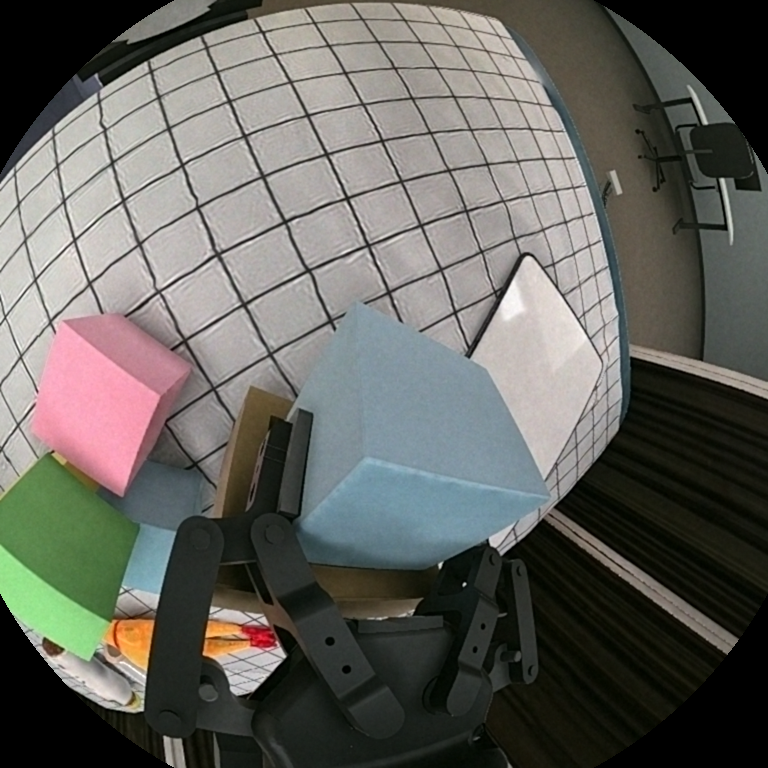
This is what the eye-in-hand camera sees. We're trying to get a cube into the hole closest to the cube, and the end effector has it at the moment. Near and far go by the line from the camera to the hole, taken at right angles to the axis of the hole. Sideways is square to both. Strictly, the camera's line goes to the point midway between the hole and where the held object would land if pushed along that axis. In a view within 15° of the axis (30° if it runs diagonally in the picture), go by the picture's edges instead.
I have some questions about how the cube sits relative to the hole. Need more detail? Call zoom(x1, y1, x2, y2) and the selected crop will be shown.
zoom(150, 340, 540, 730)
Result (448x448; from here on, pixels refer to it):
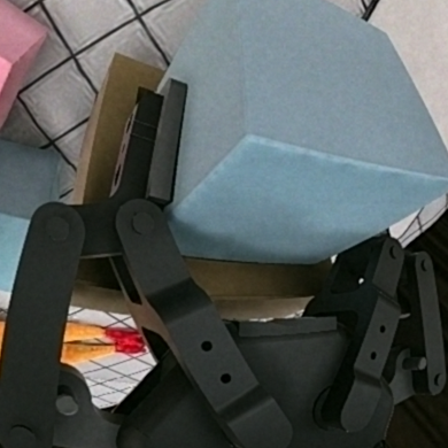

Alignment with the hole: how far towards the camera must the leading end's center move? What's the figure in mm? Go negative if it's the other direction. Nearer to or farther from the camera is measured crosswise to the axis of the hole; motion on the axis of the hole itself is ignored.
-1.1

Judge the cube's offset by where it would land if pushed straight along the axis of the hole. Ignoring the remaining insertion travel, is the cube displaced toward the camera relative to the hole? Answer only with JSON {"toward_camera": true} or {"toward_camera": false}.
{"toward_camera": true}

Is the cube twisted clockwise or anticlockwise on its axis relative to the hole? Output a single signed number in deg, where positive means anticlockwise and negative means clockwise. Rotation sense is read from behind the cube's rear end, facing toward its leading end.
-2

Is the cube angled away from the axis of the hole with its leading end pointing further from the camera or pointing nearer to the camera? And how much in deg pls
further, 5°

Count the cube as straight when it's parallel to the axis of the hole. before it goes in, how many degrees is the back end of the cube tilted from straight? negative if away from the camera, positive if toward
+5°
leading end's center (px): [230, 178]
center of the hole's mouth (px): [217, 176]
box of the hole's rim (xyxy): [121, 85, 309, 264]
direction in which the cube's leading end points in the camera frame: [-0.52, 0.68, 0.51]
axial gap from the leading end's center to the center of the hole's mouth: 5.5 mm
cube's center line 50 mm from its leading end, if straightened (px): [306, 97]
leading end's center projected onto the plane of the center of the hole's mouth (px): [224, 185]
